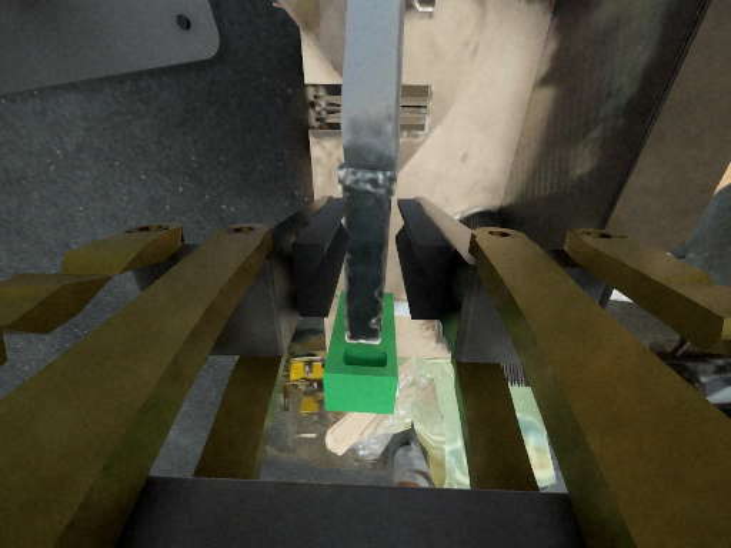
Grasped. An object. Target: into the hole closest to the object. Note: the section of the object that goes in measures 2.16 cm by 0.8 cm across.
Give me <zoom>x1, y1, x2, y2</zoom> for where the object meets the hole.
<zoom>270, 200, 460, 390</zoom>
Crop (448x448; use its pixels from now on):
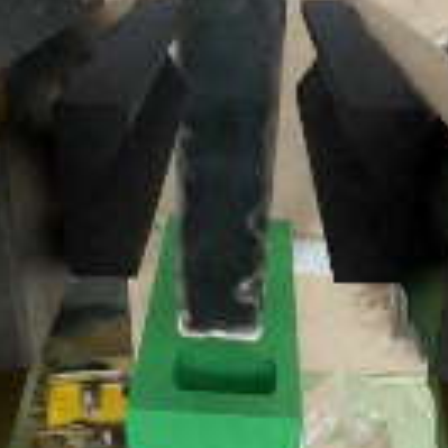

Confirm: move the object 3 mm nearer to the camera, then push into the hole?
Yes. It's already straight, so go ahead.
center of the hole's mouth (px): (225, 372)
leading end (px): (220, 332)
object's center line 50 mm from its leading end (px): (224, 168)
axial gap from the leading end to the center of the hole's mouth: 11 mm
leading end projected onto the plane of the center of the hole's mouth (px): (218, 362)
